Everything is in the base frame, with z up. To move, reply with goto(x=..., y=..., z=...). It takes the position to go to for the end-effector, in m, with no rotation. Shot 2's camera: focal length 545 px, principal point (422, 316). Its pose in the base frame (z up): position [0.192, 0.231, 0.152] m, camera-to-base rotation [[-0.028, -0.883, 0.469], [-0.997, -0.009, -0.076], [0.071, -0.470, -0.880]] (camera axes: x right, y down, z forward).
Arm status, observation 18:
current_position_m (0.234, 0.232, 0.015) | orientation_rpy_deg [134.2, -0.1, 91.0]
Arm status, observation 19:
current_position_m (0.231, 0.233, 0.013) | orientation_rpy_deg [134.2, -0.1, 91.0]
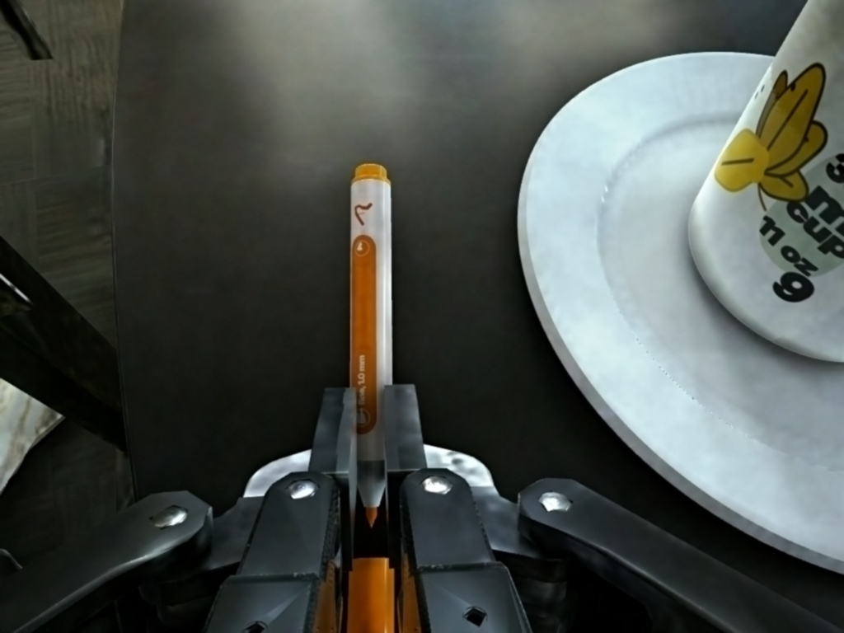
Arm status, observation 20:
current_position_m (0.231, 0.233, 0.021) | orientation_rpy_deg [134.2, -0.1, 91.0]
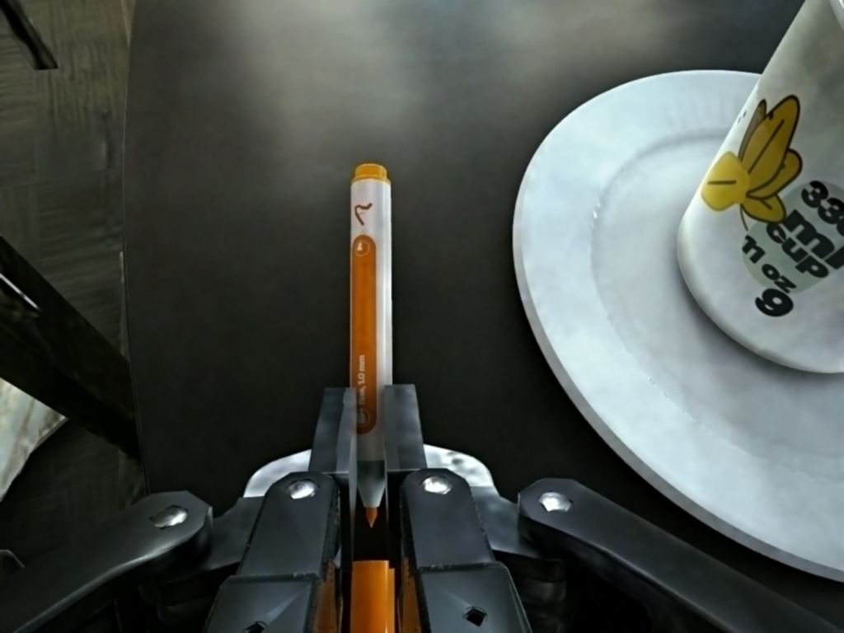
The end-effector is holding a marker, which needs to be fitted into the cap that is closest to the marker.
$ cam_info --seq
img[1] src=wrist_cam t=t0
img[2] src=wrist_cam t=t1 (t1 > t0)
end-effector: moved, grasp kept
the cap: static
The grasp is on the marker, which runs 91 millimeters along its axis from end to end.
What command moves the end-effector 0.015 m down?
goto(x=0.231, y=0.233, z=0.006)

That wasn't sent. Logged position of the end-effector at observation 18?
(0.234, 0.232, 0.015)

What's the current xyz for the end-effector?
(0.231, 0.233, 0.021)
